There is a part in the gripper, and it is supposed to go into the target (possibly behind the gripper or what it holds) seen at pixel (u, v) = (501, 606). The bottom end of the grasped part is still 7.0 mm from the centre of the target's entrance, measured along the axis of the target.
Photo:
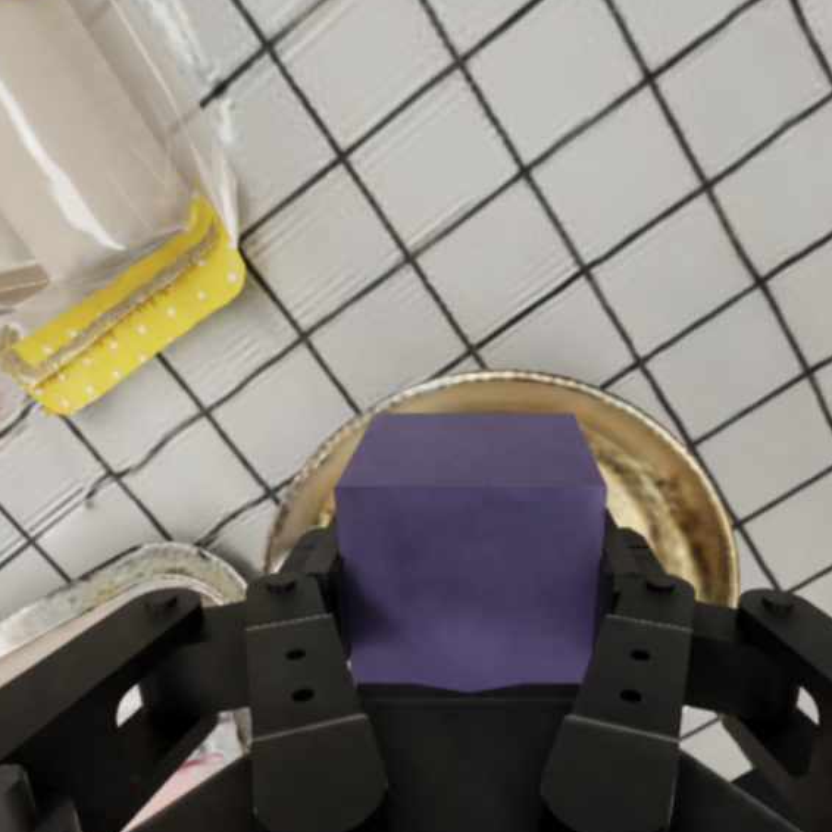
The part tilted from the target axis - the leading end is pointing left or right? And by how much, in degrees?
Left, 1°
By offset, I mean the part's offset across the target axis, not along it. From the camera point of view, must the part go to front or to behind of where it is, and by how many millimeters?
To behind, 35.2 mm
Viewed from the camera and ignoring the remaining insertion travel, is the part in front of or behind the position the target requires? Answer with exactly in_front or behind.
in_front
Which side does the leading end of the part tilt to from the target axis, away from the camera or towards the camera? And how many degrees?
Towards, 4°
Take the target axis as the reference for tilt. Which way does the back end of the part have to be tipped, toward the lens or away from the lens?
Toward the lens
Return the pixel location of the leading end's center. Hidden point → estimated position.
(474, 502)
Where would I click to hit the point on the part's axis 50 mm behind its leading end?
(471, 600)
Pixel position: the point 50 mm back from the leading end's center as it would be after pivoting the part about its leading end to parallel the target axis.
(469, 583)
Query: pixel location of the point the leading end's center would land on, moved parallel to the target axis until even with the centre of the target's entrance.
(474, 494)
